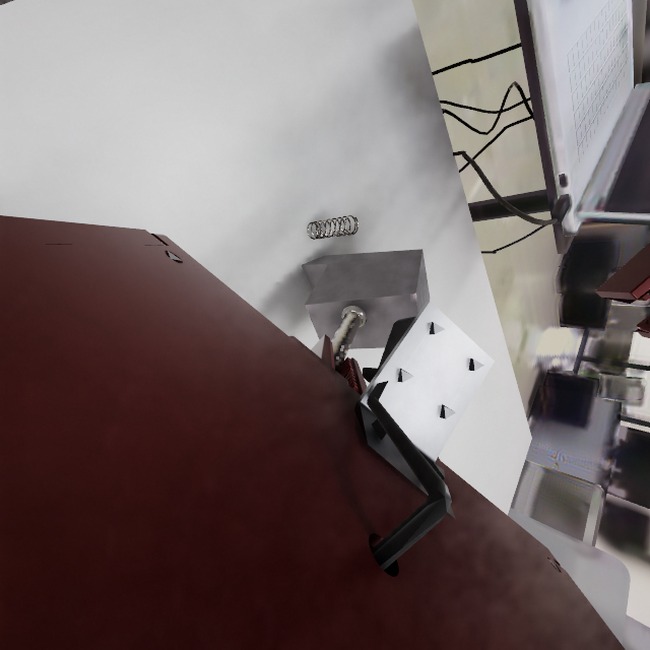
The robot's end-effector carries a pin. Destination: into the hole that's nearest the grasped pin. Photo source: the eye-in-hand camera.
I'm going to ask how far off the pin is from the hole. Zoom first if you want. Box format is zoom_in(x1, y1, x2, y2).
zoom_in(300, 270, 410, 380)
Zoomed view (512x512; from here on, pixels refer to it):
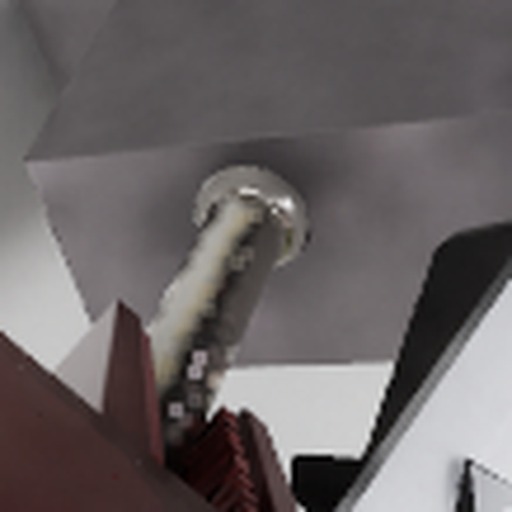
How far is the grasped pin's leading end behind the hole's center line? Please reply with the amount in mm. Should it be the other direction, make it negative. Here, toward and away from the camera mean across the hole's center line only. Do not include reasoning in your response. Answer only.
-4
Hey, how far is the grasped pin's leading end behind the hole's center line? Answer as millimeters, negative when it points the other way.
-4
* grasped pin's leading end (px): (254, 211)
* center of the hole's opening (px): (252, 219)
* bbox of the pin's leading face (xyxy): [200, 163, 309, 257]
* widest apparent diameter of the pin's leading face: 114 px
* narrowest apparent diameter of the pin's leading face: 88 px
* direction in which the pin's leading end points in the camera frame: [0.35, -0.60, 0.72]
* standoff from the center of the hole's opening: 3 mm
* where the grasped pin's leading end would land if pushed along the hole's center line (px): (259, 199)
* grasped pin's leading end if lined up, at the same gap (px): (247, 232)
